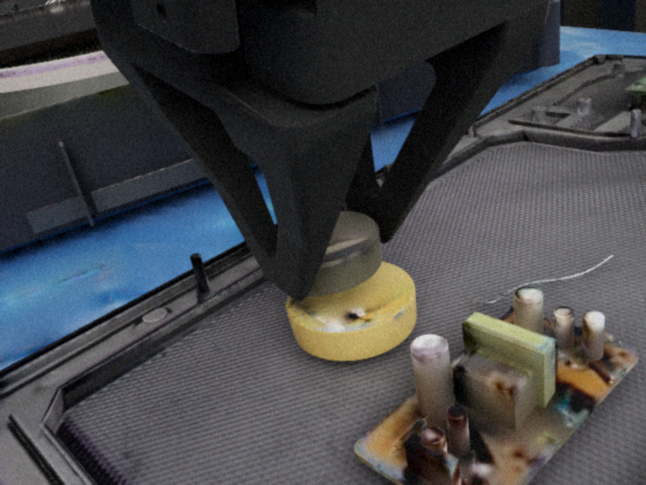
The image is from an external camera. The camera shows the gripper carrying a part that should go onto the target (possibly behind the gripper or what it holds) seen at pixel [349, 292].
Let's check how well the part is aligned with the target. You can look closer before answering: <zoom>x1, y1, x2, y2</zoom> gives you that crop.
<zoom>200, 170, 460, 430</zoom>
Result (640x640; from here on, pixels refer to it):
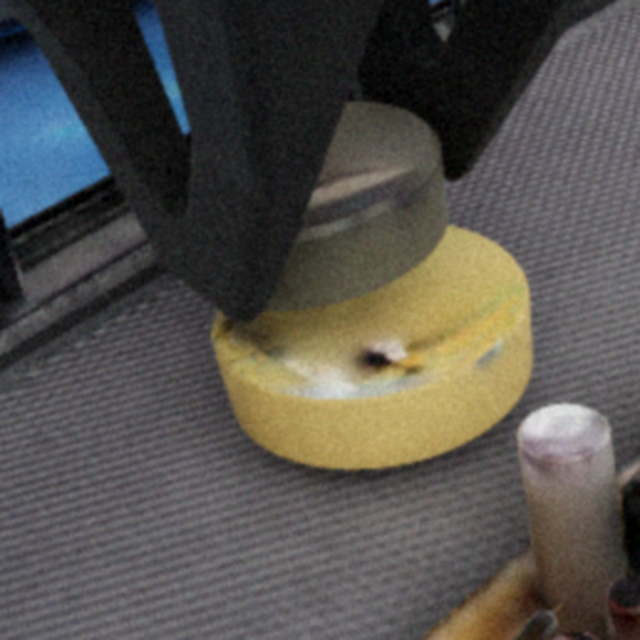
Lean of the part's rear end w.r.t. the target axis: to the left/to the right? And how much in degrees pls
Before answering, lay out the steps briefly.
Bottom at (320, 237)
10 mm back along its center line: (302, 165)
If it were straight, that would be at (306, 165)
The difference has a component of 4.3 px to the left
At about 8.54 px/mm, that's 4.3 / 8.54 = 0.5 mm
Its rear end leans asin(0.5 / 10) = 3° that way, so its bottom points to the right
So: 3° left
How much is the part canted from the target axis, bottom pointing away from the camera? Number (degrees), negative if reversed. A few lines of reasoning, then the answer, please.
If it were straight, the part would be seen about 60° from end-on
It's seen about 61° from end-on
Its rear end leans 61 - 60 = 1° further from the camera, so its bottom points nearer to the camera
So: -1
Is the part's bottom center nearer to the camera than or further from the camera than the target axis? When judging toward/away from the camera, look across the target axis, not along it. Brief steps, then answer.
Bottom at (320, 237), target at (367, 301)
Gap along the axis ≈ 9.4 mm
Pushed straight on, it lands at (333, 302)
Its miss has a component of 4.7 px further from the camera
Scale that way ≈ 4.42 px/mm
Offset = 4.7 / 4.42 = 1.1 mm
So: further
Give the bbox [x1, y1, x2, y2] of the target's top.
[211, 218, 528, 399]
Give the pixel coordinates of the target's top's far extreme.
(351, 222)
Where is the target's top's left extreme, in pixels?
(209, 331)
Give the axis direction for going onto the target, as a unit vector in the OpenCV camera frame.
[0.17, 0.87, 0.47]
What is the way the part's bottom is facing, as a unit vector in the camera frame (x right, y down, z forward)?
[0.22, 0.86, 0.45]
